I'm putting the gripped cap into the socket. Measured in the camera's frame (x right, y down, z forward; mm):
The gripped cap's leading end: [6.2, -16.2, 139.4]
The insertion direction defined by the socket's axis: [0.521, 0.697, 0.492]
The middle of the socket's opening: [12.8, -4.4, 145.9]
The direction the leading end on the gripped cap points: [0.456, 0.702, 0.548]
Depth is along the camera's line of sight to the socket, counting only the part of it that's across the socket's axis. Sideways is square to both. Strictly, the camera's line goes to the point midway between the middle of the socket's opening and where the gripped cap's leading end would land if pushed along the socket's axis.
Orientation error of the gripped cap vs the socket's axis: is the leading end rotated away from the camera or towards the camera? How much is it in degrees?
3.4 degrees away
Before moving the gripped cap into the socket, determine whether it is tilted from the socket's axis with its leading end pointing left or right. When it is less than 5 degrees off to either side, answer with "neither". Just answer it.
neither
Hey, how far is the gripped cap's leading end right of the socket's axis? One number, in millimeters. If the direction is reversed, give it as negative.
2
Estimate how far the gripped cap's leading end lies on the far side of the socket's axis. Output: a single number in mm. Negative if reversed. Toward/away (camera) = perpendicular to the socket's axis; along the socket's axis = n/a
1
